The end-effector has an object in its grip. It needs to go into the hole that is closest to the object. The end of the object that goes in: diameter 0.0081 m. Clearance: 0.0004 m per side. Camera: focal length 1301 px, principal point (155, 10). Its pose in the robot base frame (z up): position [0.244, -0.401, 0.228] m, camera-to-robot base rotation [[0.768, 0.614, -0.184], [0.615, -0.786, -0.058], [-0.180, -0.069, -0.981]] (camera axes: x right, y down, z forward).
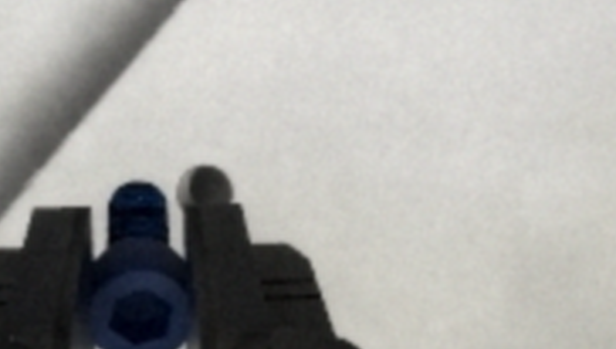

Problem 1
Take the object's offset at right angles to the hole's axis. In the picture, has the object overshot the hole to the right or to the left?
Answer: It has overshot to the left.
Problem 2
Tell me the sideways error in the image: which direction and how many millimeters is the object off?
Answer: Left, 4.3 mm
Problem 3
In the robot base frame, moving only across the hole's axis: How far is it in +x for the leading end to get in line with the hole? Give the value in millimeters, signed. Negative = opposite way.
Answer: 3.6
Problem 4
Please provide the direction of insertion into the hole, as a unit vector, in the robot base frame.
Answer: [0.00, 0.00, -1.00]
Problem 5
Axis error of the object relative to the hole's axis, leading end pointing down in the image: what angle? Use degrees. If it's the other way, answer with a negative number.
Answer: -22
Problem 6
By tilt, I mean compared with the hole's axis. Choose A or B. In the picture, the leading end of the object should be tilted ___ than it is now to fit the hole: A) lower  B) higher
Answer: A
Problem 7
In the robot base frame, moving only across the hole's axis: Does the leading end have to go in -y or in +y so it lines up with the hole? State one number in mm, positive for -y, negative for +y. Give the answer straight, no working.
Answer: -2.4
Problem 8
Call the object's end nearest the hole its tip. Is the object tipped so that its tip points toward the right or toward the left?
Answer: Its tip points toward the left.
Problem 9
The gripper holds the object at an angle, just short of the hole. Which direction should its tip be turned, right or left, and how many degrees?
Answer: Right, 11 degrees
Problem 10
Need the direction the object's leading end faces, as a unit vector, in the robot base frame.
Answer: [-0.39, 0.18, -0.90]
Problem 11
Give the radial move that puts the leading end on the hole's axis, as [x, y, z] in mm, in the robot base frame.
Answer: [3.6, 2.4, 0.0]
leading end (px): (137, 206)
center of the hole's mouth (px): (203, 192)
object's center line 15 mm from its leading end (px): (138, 261)
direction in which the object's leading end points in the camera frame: [-0.02, -0.32, 0.95]
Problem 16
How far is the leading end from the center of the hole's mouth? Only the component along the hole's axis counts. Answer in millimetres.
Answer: Unclear from nearly end-on: roughly 23 to 45 mm. A look from the side would help.
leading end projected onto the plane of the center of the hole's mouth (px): (177, 190)
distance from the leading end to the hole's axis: 4.3 mm
